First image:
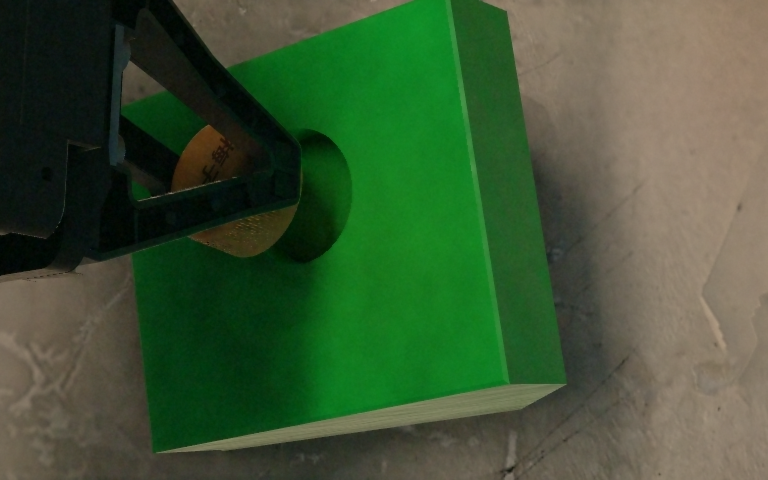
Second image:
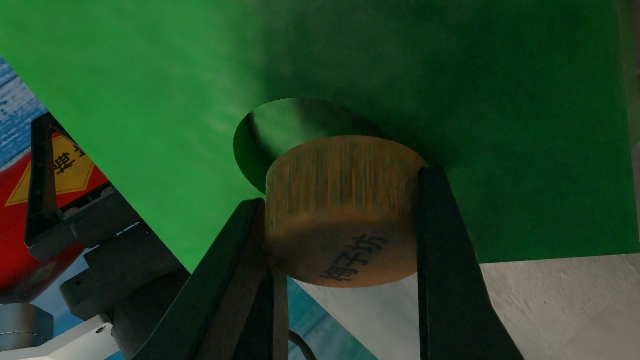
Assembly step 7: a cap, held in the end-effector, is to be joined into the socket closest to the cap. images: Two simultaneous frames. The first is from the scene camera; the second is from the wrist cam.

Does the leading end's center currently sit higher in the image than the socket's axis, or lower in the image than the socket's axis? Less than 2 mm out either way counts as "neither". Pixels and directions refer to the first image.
neither
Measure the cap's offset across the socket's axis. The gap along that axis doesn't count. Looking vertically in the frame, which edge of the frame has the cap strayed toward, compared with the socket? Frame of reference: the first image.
The bottom edge
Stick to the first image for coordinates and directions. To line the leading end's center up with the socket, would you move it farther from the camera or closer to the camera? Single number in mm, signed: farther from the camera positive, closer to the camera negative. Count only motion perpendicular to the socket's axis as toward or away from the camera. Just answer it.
-7.4
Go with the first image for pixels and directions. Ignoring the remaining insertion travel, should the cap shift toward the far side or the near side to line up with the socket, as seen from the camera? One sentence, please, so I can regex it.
It should shift toward the near side.
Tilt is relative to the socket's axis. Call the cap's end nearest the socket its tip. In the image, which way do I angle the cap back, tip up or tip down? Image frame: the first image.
Tip up
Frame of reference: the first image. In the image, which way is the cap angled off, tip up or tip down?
Tip down
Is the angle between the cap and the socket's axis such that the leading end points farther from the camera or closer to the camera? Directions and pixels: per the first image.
Closer
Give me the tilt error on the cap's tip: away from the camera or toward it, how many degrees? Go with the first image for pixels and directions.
Toward the camera, 10°
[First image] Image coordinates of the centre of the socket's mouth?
(296, 196)
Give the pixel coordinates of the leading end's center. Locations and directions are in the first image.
(257, 196)
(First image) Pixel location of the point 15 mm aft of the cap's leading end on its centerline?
(210, 177)
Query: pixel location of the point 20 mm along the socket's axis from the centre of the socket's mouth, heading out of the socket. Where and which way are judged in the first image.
(242, 187)
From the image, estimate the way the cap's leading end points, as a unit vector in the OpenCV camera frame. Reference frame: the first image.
[0.66, 0.27, 0.70]
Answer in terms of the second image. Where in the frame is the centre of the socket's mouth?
(314, 162)
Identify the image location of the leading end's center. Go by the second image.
(348, 182)
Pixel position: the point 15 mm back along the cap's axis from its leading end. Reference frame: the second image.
(350, 256)
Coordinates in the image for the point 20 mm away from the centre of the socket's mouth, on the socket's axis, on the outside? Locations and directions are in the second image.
(291, 245)
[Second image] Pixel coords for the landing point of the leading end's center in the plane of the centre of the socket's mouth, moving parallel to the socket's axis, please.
(353, 161)
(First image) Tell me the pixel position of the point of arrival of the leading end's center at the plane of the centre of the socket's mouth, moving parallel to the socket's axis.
(271, 198)
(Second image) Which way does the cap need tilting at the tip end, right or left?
Right
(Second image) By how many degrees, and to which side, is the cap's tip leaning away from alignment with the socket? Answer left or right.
12 degrees, left
